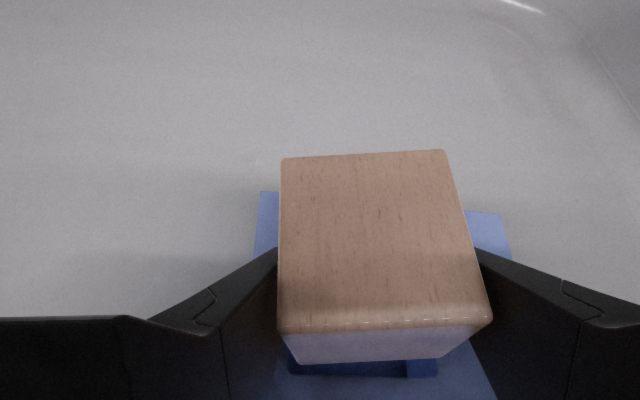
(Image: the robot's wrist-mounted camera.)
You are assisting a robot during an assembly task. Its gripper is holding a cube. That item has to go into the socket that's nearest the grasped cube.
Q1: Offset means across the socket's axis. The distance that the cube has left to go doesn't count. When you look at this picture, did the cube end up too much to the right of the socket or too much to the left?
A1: left
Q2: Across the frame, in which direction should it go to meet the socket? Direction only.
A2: right
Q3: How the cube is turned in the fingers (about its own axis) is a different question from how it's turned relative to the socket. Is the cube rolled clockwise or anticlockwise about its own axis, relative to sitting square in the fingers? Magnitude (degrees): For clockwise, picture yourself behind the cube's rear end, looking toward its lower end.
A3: 2° anticlockwise
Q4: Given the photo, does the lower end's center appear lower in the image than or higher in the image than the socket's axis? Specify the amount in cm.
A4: 0.1 cm higher
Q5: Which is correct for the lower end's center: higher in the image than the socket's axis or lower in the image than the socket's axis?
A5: Higher
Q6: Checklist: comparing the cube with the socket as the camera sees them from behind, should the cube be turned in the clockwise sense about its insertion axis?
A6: Yes
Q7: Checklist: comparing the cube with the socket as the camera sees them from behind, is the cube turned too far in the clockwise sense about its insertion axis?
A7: No
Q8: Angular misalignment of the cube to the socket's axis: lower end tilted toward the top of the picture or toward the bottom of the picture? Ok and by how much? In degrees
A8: 1° down
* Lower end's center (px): [362, 288]
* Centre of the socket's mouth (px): [361, 296]
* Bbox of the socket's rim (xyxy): [286, 226, 439, 378]
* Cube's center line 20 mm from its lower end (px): [366, 266]
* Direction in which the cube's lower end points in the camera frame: [0.04, 0.53, 0.85]
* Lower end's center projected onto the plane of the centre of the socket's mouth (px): [357, 294]
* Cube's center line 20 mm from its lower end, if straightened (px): [380, 268]
